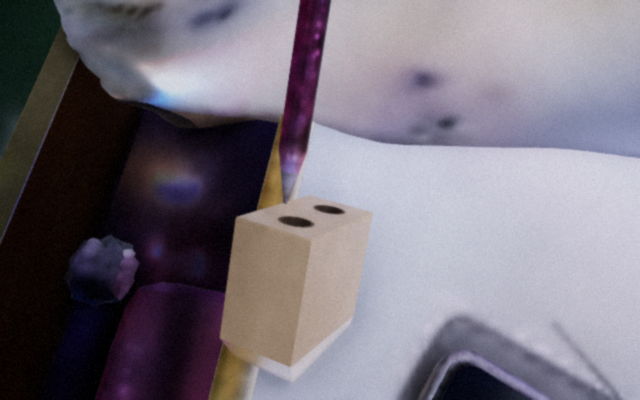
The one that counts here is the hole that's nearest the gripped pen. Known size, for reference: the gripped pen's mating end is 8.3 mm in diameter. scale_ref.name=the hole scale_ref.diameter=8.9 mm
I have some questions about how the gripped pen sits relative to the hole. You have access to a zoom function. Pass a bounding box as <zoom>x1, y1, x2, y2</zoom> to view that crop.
<zoom>200, 130, 340, 270</zoom>
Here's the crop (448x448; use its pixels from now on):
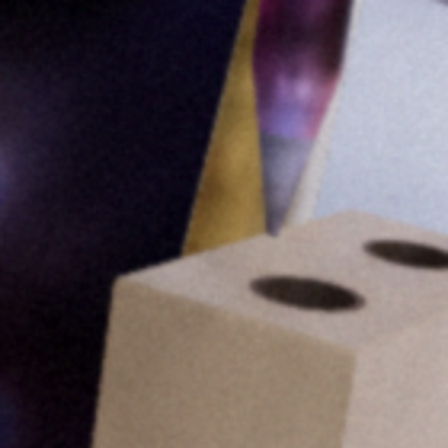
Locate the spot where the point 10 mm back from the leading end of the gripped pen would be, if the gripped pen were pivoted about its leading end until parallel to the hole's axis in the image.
[289, 124]
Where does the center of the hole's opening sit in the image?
[307, 293]
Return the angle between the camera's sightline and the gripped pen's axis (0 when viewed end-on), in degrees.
81.8
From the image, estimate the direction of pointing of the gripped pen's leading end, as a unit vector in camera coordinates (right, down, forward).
[-0.15, 0.98, 0.13]
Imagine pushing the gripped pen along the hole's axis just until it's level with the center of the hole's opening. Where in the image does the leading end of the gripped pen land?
[264, 288]
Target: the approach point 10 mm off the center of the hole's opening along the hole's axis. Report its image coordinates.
[325, 184]
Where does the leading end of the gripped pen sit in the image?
[272, 235]
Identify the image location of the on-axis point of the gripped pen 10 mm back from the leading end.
[289, 122]
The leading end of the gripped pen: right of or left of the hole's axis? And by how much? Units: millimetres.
3.9 mm left
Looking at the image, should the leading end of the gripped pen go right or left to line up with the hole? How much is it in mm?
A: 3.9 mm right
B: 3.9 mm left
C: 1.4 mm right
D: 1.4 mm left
A
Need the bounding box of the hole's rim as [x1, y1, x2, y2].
[258, 278, 356, 309]
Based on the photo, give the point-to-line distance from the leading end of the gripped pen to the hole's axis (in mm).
3.9
